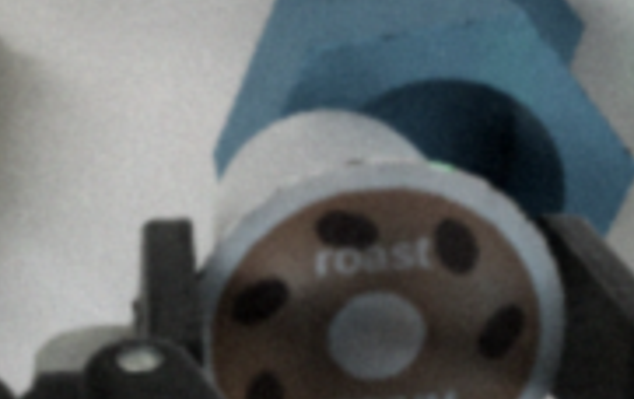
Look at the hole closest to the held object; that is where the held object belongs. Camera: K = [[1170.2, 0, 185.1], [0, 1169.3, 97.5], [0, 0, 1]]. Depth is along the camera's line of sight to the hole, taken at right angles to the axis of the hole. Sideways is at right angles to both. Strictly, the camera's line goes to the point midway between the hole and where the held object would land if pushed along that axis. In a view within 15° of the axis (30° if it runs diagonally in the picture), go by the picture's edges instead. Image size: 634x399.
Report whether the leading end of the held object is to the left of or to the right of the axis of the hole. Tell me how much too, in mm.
17.7 mm left
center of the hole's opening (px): [435, 204]
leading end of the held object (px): [321, 212]
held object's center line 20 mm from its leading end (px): [343, 263]
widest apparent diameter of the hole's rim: 264 px
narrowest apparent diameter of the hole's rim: 236 px
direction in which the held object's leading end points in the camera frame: [-0.05, -0.30, 0.95]
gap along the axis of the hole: 2.6 mm
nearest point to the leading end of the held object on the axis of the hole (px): [439, 210]
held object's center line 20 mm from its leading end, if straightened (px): [341, 265]
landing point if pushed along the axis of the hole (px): [319, 206]
